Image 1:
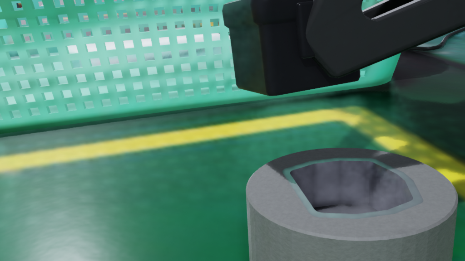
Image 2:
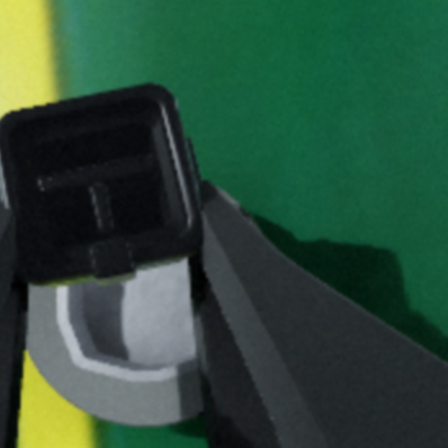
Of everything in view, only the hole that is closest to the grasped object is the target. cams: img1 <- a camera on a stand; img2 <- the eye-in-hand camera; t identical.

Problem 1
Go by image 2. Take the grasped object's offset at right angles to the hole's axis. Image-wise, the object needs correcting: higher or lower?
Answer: Lower

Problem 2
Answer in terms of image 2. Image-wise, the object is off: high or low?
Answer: High

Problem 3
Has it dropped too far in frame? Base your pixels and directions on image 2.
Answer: No

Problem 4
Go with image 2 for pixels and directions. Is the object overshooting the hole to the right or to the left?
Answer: left

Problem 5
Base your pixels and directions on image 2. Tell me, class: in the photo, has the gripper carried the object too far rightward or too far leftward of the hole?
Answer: It has carried it too far leftward.

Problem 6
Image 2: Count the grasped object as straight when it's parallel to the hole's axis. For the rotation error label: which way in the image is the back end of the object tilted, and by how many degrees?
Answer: Right, 8°

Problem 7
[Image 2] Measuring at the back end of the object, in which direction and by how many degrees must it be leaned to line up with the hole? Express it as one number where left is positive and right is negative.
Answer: +8°

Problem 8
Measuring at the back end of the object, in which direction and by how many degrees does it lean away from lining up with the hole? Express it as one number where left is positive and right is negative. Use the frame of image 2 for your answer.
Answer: -8°

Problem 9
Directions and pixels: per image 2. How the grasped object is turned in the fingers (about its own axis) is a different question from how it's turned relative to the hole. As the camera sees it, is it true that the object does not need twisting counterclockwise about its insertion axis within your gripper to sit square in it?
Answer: Yes

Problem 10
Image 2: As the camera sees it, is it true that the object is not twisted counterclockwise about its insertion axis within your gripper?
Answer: No

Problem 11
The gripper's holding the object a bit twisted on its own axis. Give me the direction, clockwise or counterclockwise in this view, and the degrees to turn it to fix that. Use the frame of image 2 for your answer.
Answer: Clockwise, 10°

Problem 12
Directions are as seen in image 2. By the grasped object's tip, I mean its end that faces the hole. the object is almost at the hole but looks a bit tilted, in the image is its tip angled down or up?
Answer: its tip is angled down.

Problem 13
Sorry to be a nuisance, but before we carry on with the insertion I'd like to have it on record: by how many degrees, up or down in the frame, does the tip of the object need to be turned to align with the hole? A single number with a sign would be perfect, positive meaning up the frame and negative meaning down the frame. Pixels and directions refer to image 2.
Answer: +3°
